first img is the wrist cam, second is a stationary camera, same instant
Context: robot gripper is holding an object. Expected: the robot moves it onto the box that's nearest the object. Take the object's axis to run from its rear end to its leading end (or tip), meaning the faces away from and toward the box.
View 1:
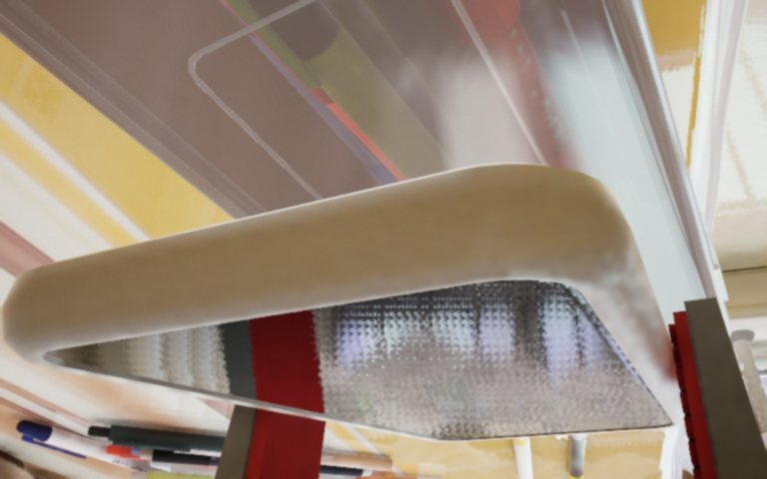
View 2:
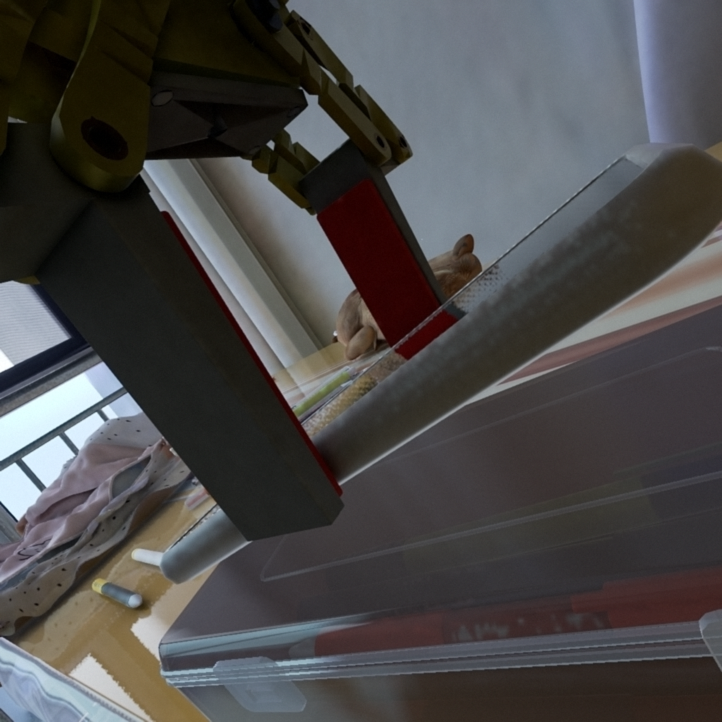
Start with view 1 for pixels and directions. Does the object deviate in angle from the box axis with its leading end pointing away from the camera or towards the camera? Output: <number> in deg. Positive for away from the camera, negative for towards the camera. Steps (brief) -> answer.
If it were straight, the object would be seen about 66° from end-on
It's seen about 78° from end-on
Its rear end leans 78 - 66 = 12° away from the camera, so its leading end points towards the camera
So: -12

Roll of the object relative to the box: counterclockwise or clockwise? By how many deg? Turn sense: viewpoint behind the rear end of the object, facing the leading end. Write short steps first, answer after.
Across its leading end, its midline runs from (308, 369) to (662, 327)
Matched to the box, that would run from (313, 371) to (661, 325)
So it's rolled about 3° clockwise
So: clockwise, 3 degrees

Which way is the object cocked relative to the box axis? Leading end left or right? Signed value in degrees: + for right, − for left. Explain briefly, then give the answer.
Leading end at (466, 350)
10 mm back along its center line: (470, 402)
If it were straight, that would be at (469, 400)
The difference has a component of 0.4 px right
At about 5.33 px/mm, that's 0.4 / 5.33 = 0.1 mm
Its rear end leans asin(0.1 / 10) = 1° that way, so its leading end points left
So: -1

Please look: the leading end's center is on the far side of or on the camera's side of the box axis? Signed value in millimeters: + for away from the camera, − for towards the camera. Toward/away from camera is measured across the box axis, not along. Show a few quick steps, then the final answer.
View 1: leading end at (466, 350), box at (467, 236)
View 2: leading end at (388, 411), box at (457, 473)
Let g be the gap along the axis, d the offset away from view 1's camera, and s the offset to the right in view 1
s ≈ -1.5 mm
In view 1 it looks 22.4 mm out along the axis: 0.83 g + 0.56 d = 22.4
In view 2 it looks -5.9 mm across the axis (right is positive): -0.64 d - 0.77 s = -5.9
Solving: g = 19.6 mm, d = 11.0 mm
So: 11.0
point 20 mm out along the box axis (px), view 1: (473, 327)
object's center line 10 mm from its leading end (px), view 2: (363, 382)
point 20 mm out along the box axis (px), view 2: (413, 408)
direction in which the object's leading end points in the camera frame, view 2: [0.66, 0.75, 0.02]
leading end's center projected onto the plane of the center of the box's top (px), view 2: (428, 470)
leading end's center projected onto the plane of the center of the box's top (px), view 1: (461, 265)

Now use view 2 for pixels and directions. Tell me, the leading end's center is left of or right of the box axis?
left

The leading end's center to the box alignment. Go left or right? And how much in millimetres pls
right, 5.6 mm
